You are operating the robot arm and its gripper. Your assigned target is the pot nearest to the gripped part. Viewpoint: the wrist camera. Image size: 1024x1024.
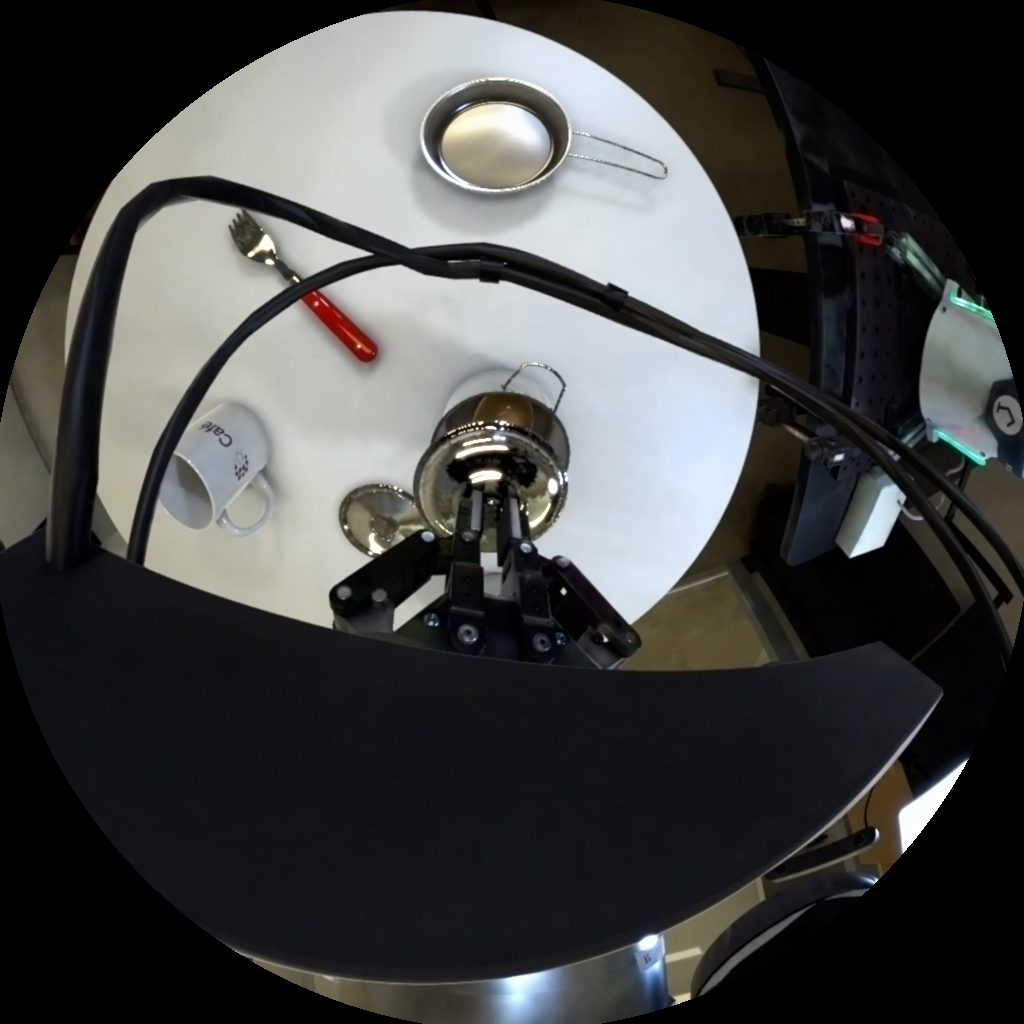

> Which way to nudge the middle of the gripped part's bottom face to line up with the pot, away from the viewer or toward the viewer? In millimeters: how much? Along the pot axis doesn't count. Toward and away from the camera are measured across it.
Toward, 9 mm

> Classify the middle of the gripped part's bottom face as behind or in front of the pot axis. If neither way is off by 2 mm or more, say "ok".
Behind
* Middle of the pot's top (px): (500, 459)
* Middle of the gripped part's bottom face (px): (490, 494)
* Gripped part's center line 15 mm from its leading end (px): (490, 508)
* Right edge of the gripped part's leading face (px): (567, 493)
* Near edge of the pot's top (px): (500, 390)
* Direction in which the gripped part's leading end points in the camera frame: [-0.05, -0.58, 0.81]
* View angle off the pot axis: 28°
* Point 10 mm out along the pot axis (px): (500, 466)
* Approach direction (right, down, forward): [-0.04, -0.59, 0.81]
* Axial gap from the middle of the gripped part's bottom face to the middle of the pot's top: 29 mm
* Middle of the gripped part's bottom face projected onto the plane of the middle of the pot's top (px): (490, 470)
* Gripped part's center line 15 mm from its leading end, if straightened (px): (490, 508)
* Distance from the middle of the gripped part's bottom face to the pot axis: 11 mm
